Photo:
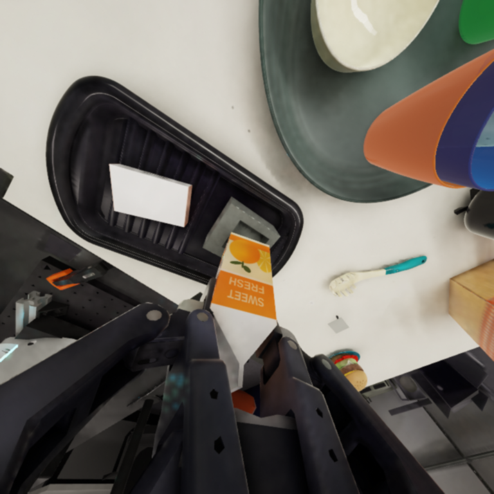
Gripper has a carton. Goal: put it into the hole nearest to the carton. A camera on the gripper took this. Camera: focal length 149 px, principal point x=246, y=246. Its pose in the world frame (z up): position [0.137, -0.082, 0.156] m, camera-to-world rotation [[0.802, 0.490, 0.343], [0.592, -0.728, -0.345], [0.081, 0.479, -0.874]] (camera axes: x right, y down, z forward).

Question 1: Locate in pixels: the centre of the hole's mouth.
x=245, y=243
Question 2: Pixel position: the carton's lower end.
x=244, y=252
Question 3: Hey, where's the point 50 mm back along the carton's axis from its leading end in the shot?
x=238, y=294
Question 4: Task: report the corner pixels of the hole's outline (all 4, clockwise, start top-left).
x=240, y=220, x=269, y=239, x=249, y=262, x=221, y=246
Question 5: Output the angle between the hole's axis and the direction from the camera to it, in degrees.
27.5 deg
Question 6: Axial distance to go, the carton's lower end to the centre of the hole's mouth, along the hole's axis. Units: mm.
20 mm
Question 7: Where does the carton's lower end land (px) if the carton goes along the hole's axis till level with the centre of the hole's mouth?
x=243, y=243
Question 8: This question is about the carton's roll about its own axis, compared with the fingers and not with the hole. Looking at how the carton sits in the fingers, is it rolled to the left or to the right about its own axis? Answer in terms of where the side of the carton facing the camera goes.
Left
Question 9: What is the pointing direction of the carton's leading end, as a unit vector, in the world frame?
[0.02, 0.21, -0.98]
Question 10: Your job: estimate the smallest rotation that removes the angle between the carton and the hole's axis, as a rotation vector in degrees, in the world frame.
[-12, 1, 0]
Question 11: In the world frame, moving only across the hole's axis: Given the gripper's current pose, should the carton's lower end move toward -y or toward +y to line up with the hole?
+y
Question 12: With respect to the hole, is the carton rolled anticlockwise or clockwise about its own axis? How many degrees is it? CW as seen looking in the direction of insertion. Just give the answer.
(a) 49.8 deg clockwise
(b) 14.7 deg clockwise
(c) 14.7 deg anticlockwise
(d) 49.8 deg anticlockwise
c
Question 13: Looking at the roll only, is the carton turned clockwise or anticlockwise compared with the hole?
Anticlockwise
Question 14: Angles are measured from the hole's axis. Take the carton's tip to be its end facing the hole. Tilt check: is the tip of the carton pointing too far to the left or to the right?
right
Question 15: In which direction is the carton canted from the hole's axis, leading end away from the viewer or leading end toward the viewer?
Toward
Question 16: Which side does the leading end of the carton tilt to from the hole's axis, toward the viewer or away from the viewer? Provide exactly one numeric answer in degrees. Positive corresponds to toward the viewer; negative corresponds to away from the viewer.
8.1
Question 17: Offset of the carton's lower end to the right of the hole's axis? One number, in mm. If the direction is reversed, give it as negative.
-3
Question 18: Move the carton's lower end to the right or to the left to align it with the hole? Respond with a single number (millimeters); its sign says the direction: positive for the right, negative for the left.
3
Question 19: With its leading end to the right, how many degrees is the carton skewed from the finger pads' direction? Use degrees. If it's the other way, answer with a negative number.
0.1
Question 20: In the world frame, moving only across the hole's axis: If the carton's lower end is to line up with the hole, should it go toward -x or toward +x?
+x
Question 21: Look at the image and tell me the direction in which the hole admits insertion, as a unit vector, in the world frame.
[0.00, 0.00, -1.00]
